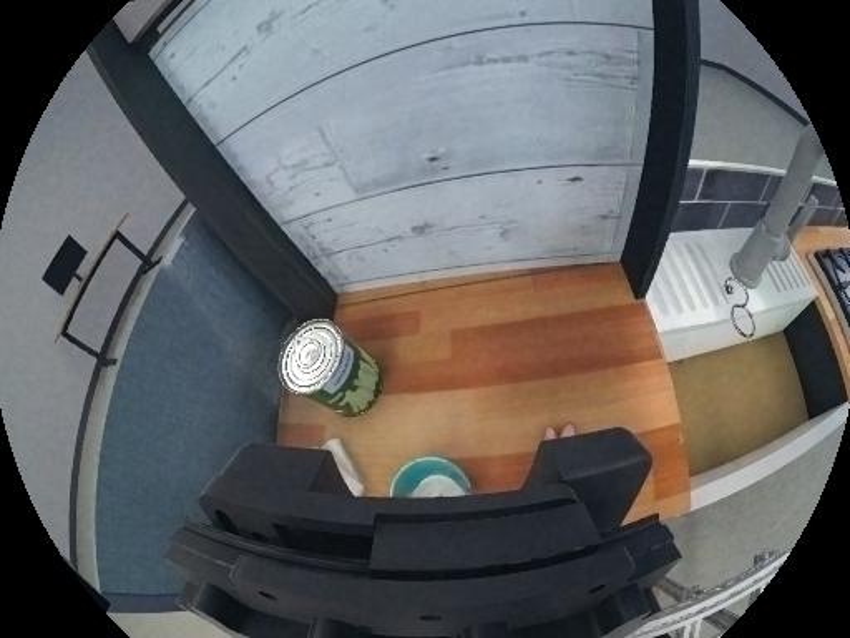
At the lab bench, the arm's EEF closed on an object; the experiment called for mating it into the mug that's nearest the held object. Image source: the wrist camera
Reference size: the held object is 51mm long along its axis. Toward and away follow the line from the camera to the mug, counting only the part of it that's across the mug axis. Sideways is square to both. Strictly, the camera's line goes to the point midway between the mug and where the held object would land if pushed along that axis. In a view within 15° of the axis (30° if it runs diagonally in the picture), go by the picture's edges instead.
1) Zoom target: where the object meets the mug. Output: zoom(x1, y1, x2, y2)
zoom(360, 400, 560, 600)
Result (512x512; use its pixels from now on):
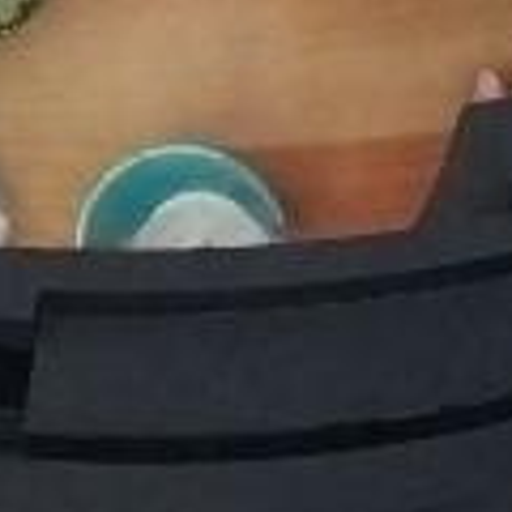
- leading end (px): (199, 245)
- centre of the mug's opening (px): (177, 249)
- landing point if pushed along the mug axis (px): (205, 244)
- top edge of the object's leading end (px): (189, 191)
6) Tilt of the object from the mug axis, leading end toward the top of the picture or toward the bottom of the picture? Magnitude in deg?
Unclear from this view: probably between 22 degrees up and 10 degrees down. A closer look or another angle would help.
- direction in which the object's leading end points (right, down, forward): [0.04, 0.46, 0.89]
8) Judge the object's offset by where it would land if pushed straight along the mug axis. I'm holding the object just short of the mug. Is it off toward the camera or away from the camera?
It's off toward the camera.
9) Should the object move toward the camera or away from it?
away
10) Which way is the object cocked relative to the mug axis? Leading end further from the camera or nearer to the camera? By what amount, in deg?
Hard to tell from this view: probably between 5 degrees further and 37 degrees further. A closer look or another angle would help.
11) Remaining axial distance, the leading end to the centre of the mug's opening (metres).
Unclear at this size: about 0.0000 to 0.0230 m. A closer look would settle it.
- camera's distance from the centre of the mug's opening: 21.6 cm
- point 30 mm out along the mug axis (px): (140, 255)
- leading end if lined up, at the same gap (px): (171, 250)
